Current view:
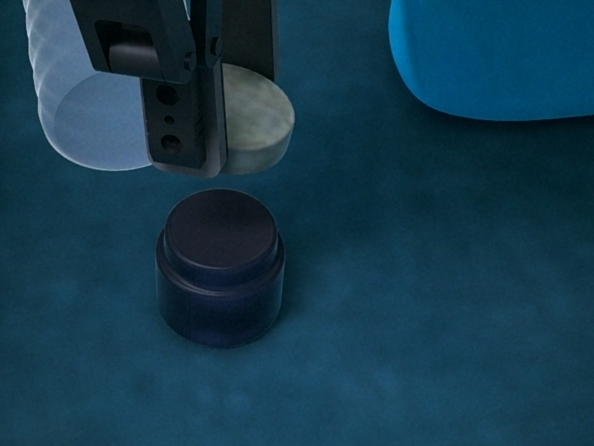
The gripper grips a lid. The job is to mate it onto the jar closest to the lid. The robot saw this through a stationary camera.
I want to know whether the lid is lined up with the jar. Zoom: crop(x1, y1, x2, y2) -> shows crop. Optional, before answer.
crop(40, 10, 380, 350)
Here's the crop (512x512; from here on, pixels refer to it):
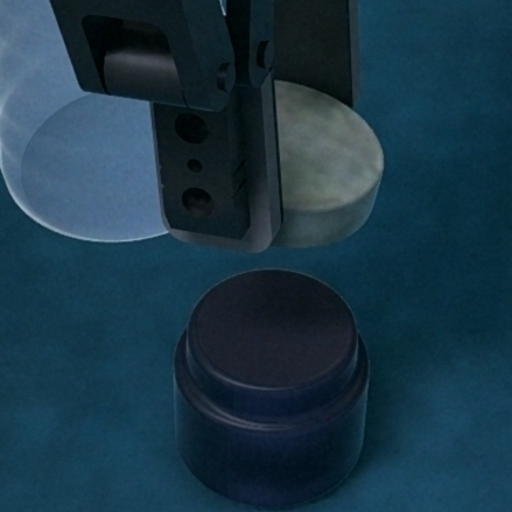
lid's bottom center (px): x=273, y=182
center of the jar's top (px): x=272, y=327
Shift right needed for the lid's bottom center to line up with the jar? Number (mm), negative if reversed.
0.8
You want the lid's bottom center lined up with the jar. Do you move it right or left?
right
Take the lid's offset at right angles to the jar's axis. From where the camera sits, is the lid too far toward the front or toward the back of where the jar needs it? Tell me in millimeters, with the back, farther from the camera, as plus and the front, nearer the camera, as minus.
+8.5 mm
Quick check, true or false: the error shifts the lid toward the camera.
False
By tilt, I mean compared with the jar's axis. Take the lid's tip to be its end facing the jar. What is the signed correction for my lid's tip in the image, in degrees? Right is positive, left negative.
10°
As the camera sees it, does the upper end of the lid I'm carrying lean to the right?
Yes
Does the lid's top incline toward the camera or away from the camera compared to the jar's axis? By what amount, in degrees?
6° away
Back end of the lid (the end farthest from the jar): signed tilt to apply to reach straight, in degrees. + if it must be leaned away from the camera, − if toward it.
-6°
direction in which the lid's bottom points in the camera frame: [-0.22, 0.73, 0.65]
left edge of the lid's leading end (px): x=171, y=165
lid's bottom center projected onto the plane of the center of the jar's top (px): x=269, y=296
